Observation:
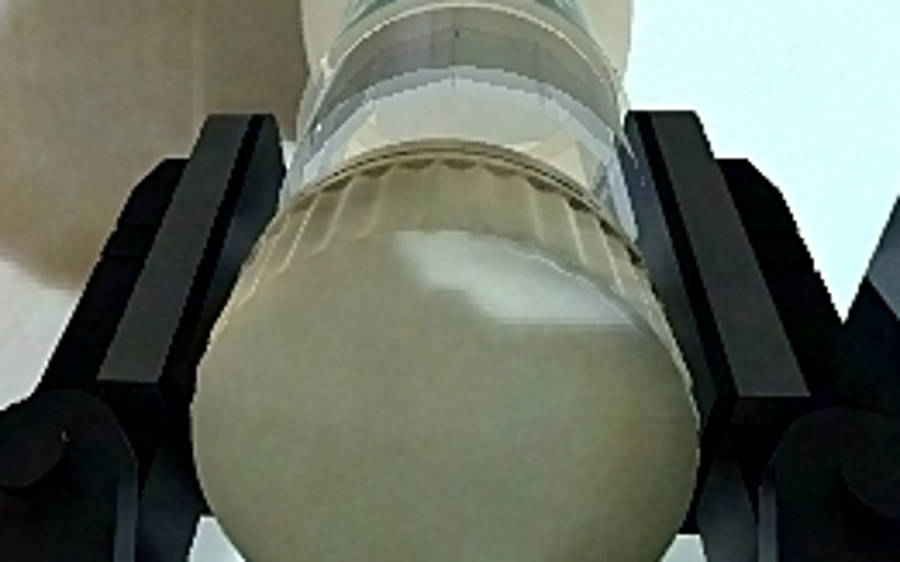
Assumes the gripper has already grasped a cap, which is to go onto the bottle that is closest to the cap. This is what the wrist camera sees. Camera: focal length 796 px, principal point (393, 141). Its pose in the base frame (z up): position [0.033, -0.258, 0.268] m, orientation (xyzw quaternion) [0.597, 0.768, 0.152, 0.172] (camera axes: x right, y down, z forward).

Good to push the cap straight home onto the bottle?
Not yet. Swing the cap's back end 8.7 degrees away from the camera, pivoting on its leading end. Shift the cap 1.4 mm right and 6.6 mm towards the camera. Then slide it straight on.
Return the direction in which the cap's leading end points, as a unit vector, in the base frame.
[0.15, 0.04, -0.99]
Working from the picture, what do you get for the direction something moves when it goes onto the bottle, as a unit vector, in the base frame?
[0.00, 0.00, -1.00]
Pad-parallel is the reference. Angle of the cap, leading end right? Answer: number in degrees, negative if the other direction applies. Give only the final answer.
+0.3
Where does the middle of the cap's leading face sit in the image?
(445, 333)
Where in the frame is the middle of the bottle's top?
(461, 236)
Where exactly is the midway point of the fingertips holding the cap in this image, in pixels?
(447, 202)
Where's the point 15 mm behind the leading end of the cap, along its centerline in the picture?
(440, 430)
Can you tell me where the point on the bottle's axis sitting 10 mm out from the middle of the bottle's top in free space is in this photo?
(460, 295)
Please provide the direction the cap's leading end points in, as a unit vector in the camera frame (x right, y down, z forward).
[0.09, -0.30, 0.95]
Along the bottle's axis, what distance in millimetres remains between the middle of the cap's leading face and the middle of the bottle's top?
7.6 mm
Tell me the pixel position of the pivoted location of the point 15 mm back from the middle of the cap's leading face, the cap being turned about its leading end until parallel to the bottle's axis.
(440, 452)
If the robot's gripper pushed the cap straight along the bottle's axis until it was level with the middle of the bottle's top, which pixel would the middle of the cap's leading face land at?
(446, 288)
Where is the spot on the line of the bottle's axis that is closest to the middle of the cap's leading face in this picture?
(460, 279)
